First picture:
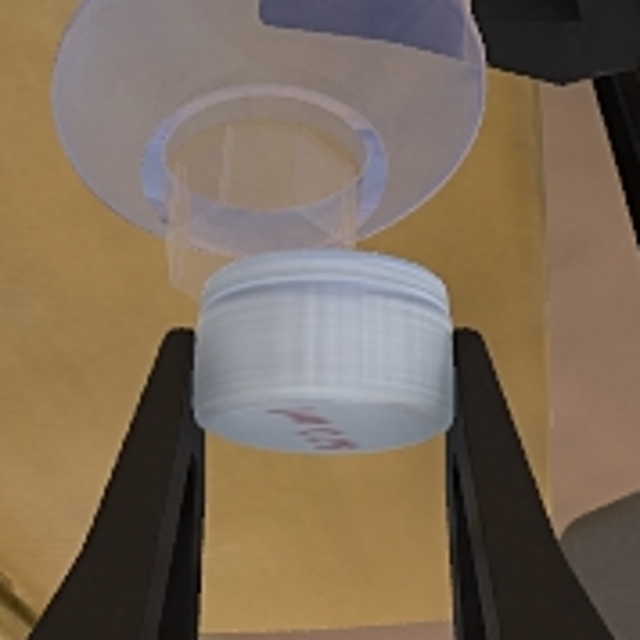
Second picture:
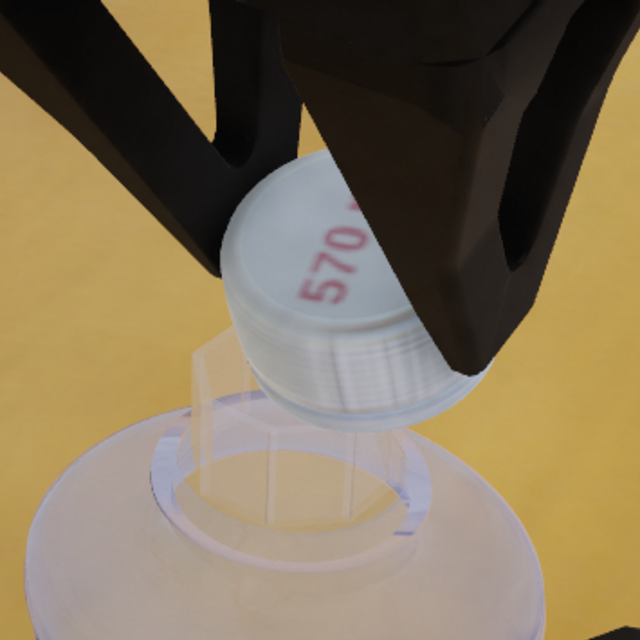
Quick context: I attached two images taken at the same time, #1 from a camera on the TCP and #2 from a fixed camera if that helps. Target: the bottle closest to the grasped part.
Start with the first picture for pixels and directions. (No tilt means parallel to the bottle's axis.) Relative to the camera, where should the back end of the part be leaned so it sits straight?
Toward the camera
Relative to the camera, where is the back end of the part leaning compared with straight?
Away from the camera
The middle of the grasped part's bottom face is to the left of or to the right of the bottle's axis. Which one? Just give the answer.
Right
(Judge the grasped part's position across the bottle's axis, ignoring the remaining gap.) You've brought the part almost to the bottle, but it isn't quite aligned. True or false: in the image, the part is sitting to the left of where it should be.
False
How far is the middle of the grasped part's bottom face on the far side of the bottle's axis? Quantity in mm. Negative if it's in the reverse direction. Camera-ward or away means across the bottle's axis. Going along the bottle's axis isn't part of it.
-3.6
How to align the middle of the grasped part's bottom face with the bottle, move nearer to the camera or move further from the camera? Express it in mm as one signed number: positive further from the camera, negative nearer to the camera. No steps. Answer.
3.6
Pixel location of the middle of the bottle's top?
[260, 265]
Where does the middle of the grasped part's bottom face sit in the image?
[325, 294]
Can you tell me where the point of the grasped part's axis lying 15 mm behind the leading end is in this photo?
[323, 403]
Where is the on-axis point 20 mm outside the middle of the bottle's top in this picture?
[253, 386]
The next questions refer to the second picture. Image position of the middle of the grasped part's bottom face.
[374, 335]
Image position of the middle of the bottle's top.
[298, 370]
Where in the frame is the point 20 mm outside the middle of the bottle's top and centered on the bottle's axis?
[304, 236]
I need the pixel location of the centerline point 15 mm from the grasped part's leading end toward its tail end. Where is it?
[359, 253]
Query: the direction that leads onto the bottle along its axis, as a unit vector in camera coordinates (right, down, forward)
[-0.08, 0.81, 0.58]
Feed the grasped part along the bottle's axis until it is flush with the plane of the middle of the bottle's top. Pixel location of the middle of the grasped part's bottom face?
[371, 383]
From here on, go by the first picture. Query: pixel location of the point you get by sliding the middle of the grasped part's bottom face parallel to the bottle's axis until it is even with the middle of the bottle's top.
[325, 251]
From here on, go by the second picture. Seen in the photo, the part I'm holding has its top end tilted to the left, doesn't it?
Yes
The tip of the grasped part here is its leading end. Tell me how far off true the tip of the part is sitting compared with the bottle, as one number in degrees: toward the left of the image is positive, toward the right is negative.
-10°
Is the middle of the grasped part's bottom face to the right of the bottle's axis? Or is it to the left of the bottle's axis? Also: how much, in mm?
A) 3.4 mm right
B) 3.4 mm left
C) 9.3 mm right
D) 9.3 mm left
C
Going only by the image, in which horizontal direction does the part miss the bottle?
Rightward
